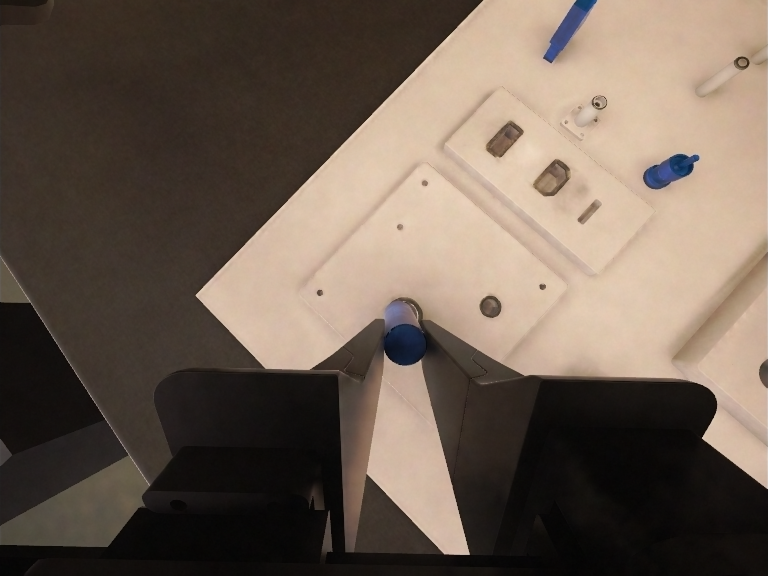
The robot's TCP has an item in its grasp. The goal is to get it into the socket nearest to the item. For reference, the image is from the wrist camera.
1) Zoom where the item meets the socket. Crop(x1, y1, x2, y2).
crop(350, 270, 450, 370)
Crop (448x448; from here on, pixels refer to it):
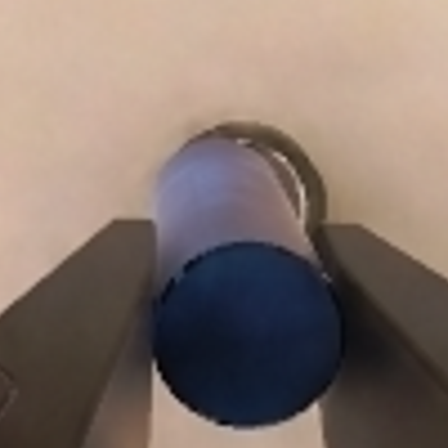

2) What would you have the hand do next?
Tilt the item's tail end 2° left and 12° up in the image, pivoting on its leading end. Move the item 3 mm right and 1 mm down in the image. Then guide it straight in.

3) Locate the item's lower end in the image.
(216, 201)

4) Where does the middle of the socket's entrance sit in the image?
(239, 207)

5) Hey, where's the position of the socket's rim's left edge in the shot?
(171, 207)

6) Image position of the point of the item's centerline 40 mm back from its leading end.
(240, 304)

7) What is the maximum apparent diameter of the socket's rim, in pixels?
135 px

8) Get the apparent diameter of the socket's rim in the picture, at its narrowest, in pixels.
132 px

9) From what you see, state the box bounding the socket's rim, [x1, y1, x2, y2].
[172, 141, 306, 275]

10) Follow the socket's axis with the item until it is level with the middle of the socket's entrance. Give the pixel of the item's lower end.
(215, 200)
